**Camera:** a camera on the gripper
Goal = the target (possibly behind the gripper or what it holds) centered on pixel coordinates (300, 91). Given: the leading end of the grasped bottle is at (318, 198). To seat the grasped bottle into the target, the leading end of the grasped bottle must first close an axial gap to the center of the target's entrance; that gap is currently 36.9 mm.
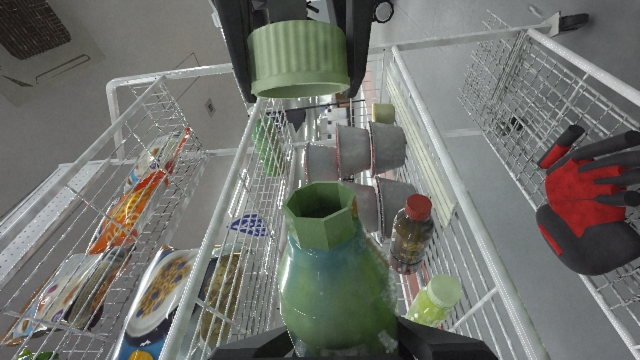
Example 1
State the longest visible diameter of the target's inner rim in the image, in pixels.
87 px
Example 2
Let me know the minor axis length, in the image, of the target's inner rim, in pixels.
13 px
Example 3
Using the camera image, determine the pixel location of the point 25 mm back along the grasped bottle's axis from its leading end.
(328, 249)
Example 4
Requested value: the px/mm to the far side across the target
0.5
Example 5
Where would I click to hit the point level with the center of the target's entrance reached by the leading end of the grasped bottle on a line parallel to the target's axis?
(308, 90)
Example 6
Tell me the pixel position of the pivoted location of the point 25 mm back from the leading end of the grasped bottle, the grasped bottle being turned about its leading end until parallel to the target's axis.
(324, 261)
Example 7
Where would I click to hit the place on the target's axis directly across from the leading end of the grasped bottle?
(311, 199)
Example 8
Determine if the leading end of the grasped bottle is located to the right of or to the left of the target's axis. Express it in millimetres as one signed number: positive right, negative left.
2.5
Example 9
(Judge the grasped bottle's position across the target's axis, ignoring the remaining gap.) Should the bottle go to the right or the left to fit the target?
It should go to the left.
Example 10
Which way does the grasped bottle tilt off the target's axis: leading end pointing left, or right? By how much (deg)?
Left, 5 deg
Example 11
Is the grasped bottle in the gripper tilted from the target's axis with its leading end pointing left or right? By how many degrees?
Left, 5 deg
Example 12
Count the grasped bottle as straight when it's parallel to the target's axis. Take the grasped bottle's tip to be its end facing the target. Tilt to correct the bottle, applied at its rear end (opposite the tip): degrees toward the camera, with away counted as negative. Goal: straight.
17°
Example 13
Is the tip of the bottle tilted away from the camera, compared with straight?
No
